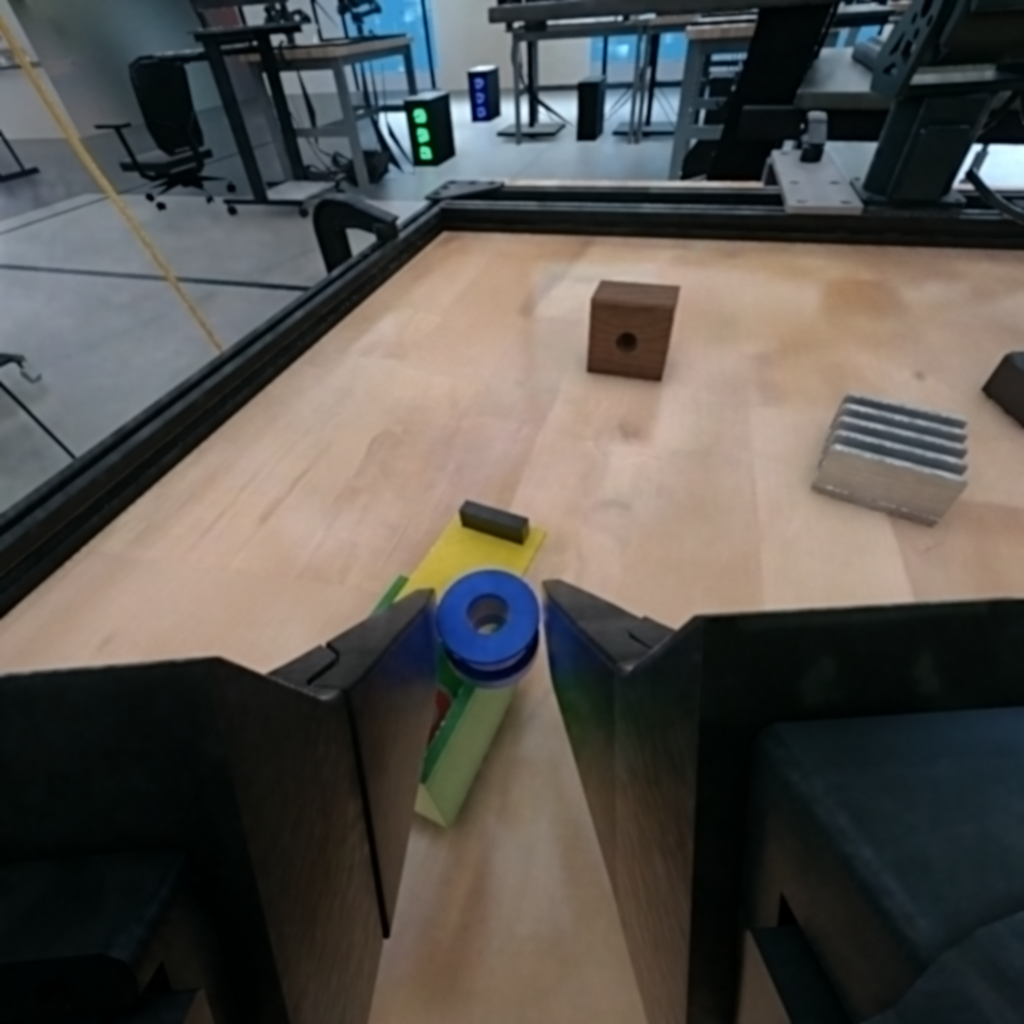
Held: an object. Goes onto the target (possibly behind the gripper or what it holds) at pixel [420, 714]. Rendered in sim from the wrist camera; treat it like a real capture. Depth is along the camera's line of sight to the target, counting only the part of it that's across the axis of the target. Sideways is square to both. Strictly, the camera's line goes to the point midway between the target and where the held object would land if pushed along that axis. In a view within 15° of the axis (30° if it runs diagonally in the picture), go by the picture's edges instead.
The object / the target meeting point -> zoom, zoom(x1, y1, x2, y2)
zoom(280, 450, 680, 850)
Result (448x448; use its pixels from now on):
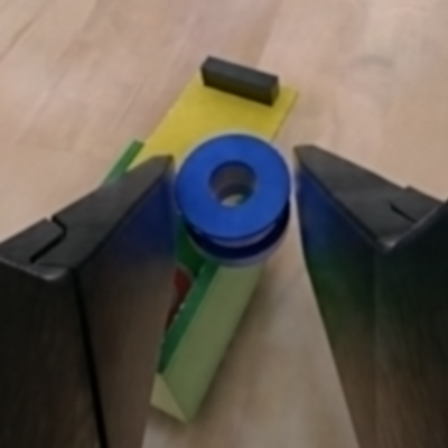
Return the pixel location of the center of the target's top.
[157, 296]
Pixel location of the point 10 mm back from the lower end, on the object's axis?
[234, 192]
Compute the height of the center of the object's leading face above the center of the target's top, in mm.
31.3 mm
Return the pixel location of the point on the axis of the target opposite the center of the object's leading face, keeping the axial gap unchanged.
[127, 228]
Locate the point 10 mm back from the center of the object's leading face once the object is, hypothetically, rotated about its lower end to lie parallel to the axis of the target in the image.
[233, 186]
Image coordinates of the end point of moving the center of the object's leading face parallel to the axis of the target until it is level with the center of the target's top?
[249, 285]
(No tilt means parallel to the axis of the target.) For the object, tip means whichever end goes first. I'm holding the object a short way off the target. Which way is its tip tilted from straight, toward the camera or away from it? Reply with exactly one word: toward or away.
away
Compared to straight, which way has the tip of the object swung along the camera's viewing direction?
Away from the camera
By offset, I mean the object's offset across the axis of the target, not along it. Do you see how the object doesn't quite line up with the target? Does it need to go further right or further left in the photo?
It needs to go further left.
